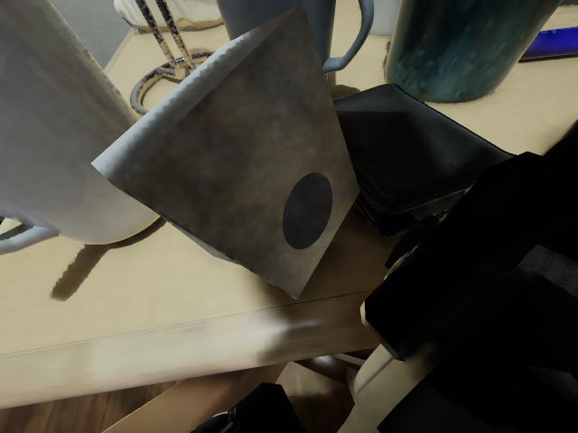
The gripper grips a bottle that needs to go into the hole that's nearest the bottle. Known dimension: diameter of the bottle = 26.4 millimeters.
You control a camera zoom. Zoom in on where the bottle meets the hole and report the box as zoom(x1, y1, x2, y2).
zoom(220, 110, 430, 320)
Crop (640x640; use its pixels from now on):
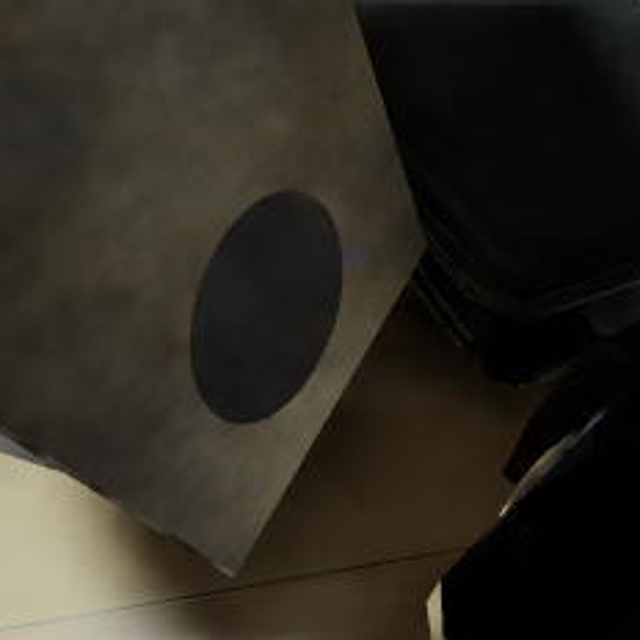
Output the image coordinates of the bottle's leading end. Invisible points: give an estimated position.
(573, 406)
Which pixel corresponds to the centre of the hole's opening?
(275, 311)
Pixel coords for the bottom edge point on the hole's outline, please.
(239, 424)
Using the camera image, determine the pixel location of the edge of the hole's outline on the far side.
(333, 329)
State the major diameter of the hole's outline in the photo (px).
242
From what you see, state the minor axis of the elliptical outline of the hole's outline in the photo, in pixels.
140
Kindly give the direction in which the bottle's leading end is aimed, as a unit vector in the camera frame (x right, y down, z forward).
[-0.56, -0.52, 0.65]
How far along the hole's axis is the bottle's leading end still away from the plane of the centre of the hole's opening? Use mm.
33 mm
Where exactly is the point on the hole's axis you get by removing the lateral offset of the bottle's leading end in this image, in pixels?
(573, 405)
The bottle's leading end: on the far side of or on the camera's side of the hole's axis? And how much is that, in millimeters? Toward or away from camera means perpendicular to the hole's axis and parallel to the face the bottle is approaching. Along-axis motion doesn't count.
0 mm
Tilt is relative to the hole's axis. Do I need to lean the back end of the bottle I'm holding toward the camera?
No.
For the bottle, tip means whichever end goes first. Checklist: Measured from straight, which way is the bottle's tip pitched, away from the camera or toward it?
The tip is pitched 4° away from the camera.
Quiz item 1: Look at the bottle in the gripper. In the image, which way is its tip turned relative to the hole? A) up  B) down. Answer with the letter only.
A
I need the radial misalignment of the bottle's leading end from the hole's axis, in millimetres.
1
